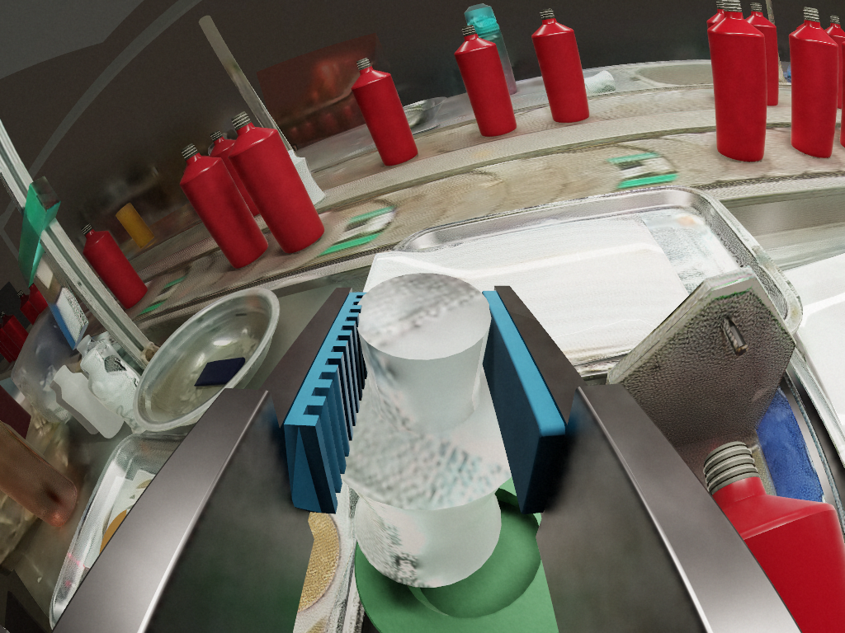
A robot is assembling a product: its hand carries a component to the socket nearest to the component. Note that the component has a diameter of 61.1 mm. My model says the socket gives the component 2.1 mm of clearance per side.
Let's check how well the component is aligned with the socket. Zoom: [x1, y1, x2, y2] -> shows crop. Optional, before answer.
[110, 113, 630, 633]
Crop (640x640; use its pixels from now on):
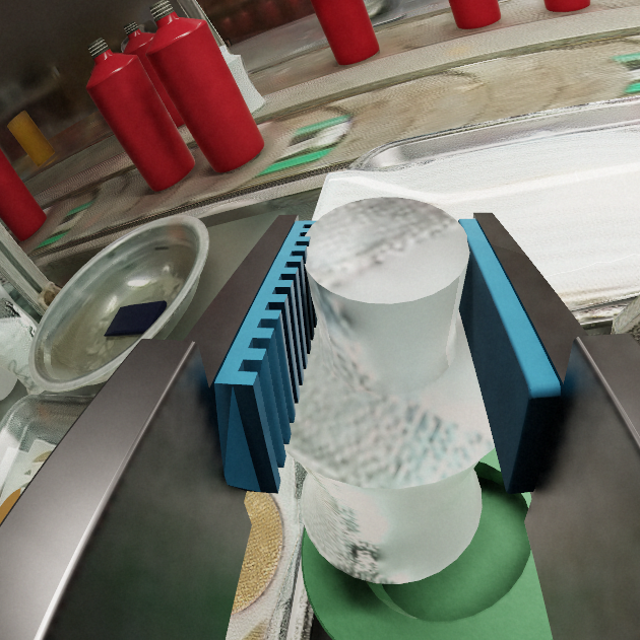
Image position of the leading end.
(391, 498)
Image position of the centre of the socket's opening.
(441, 536)
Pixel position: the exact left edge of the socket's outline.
(356, 544)
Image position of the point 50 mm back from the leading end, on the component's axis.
(389, 429)
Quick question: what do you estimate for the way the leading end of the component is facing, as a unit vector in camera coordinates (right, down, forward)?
[0.02, 0.77, 0.64]
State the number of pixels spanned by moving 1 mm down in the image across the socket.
2.5
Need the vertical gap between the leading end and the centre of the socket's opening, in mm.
23.1 mm
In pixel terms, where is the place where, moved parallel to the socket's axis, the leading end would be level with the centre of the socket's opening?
(410, 516)
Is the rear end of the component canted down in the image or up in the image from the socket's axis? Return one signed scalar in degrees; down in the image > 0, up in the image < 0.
-1
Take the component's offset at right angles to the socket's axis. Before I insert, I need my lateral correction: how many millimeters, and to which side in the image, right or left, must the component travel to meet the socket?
11.7 mm, right
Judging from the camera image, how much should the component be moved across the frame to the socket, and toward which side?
11.7 mm toward the right
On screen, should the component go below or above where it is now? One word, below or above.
below
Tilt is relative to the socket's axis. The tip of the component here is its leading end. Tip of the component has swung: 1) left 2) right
1
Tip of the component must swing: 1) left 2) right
2
